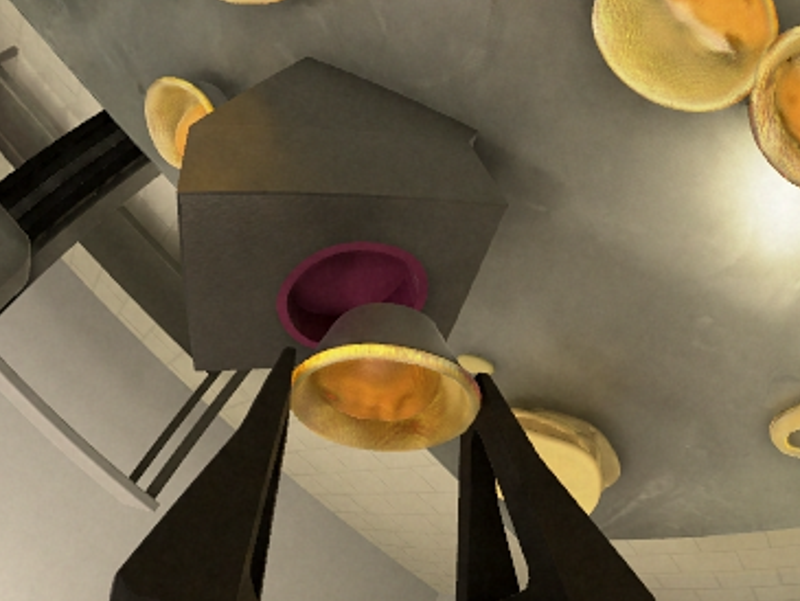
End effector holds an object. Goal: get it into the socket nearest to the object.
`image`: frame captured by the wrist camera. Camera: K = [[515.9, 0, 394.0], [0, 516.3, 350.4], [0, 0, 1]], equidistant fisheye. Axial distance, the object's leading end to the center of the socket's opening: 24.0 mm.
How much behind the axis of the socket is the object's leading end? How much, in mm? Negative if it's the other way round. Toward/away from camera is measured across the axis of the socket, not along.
-9
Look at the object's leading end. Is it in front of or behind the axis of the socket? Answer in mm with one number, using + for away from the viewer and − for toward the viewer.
-9
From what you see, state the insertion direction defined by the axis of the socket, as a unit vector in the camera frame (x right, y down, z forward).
[-0.22, -0.78, 0.58]
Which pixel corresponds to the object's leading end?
(383, 336)
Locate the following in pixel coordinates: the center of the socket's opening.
(352, 302)
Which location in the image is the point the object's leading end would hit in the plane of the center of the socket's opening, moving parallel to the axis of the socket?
(368, 278)
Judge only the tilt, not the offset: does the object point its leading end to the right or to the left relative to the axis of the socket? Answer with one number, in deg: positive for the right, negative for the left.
13
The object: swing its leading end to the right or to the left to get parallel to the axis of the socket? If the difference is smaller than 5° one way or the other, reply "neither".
left
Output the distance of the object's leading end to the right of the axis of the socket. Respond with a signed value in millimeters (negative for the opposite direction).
7
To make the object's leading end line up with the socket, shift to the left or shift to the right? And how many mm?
7 mm left
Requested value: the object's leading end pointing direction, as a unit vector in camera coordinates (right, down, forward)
[0.01, -0.81, 0.59]
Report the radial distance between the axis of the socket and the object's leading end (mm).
11
